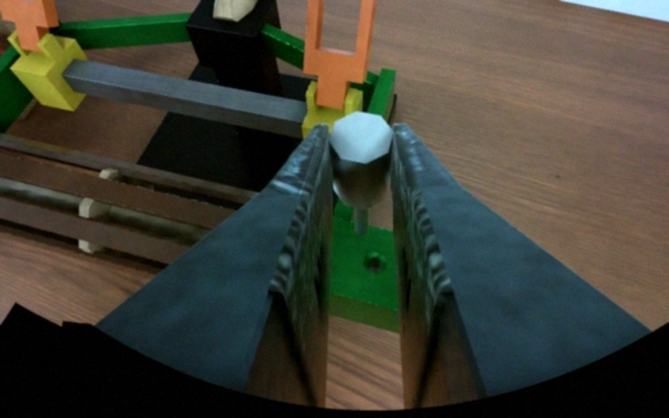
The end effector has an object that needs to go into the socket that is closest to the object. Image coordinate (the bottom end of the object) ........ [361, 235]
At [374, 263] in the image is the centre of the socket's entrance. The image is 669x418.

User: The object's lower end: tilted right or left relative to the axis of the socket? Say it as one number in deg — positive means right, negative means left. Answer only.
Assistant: +1

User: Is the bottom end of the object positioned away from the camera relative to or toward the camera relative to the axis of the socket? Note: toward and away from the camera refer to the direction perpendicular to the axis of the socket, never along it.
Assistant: Away

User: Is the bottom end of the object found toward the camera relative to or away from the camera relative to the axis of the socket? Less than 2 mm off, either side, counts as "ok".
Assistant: Away

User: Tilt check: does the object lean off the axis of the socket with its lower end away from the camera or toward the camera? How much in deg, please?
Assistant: 2° away

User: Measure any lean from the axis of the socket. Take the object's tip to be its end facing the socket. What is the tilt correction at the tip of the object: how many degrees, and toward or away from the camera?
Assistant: 2° toward the camera

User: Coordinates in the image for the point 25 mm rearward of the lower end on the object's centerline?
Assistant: [361, 198]

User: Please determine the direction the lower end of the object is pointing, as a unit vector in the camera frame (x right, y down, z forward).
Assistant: [0.06, 0.47, 0.88]

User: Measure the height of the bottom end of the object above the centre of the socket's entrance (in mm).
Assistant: 9

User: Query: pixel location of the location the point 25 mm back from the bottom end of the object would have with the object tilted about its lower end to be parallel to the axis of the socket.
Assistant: [362, 196]

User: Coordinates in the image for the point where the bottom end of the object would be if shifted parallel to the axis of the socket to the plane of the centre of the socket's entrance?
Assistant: [361, 246]
